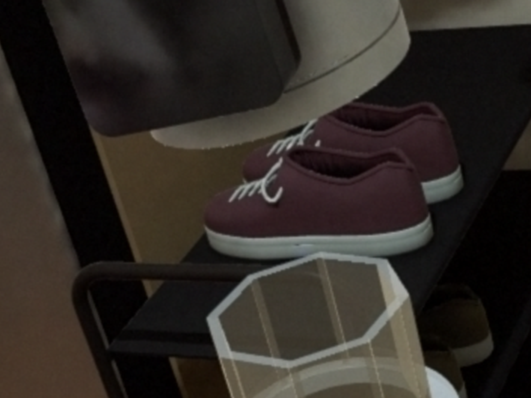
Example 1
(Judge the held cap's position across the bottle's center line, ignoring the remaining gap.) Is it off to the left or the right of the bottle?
right

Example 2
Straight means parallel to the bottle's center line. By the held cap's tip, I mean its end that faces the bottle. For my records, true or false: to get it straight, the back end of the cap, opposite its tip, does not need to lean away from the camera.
True

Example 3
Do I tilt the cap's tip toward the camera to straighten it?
No.

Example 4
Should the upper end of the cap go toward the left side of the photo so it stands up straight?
No

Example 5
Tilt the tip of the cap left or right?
Left

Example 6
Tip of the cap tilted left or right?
Right
